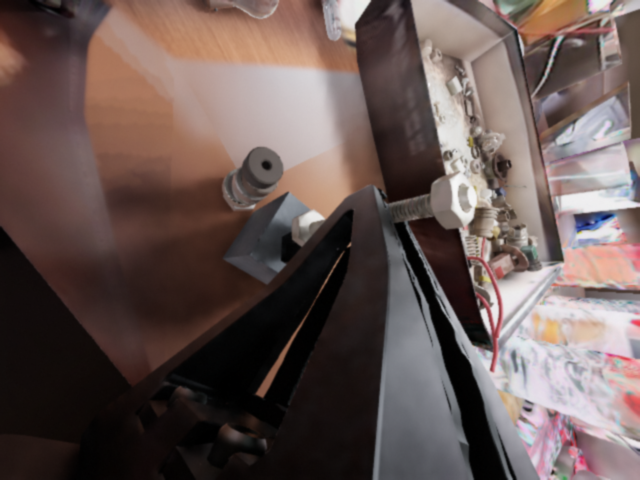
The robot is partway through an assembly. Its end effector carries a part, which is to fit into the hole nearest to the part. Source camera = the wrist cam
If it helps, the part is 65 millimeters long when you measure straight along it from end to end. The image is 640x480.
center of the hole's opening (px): (299, 249)
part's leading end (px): (306, 230)
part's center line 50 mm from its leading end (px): (408, 209)
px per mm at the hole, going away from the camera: 1.9
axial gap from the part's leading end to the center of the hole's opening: 8.4 mm
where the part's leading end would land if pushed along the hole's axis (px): (297, 233)
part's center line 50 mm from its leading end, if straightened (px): (402, 207)

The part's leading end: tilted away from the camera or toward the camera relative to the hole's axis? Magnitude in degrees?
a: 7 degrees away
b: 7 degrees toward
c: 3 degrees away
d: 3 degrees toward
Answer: d

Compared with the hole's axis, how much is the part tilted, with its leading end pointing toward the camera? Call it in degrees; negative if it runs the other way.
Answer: +3

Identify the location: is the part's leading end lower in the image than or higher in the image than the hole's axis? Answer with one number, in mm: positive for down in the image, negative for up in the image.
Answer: -7.7

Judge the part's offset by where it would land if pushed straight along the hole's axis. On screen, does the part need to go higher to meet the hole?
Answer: No

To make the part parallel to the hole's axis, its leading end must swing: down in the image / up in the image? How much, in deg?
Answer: down, 1 degree
